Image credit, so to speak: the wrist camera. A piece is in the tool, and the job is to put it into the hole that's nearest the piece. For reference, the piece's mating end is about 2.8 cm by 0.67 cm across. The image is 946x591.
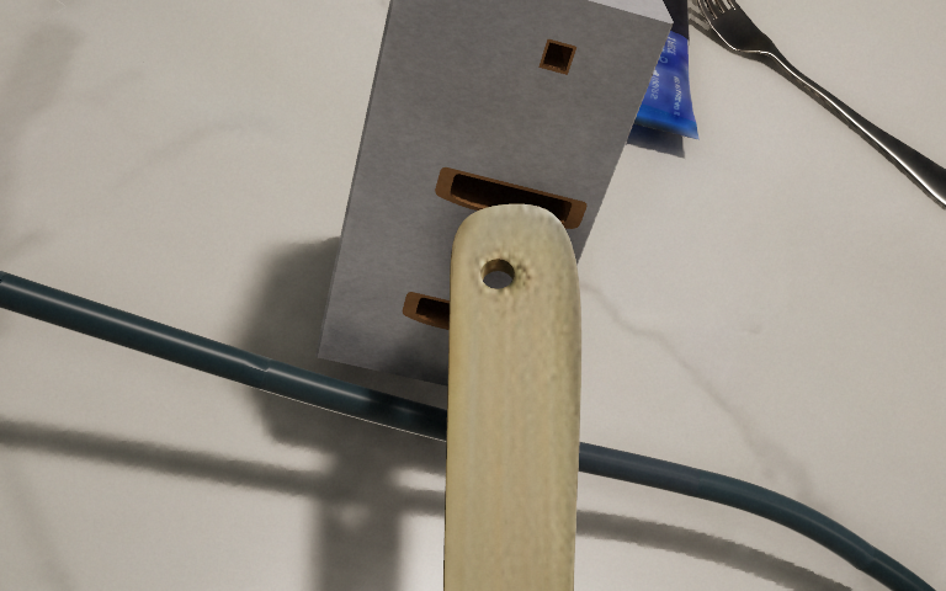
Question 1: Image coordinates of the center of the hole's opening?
(510, 201)
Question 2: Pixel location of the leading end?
(512, 209)
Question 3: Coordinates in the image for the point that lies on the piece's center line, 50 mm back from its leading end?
(514, 421)
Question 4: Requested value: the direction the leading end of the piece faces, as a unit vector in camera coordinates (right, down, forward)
[0.01, -0.90, 0.44]
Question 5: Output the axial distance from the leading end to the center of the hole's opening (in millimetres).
8.2 mm
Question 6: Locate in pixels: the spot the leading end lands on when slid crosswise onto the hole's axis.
(510, 218)
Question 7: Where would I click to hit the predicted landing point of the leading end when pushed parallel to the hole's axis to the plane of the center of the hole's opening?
(512, 192)
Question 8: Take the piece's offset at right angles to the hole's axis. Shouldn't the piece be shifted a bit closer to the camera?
No
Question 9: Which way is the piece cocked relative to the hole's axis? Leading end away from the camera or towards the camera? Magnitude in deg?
towards, 30°
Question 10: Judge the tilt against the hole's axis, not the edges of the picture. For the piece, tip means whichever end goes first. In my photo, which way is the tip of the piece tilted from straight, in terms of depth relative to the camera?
Toward the camera
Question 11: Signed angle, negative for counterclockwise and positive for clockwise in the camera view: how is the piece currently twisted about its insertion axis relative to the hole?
-16°
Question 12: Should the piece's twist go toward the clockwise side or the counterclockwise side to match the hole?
clockwise
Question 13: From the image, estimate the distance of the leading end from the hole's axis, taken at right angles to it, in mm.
2.5 mm
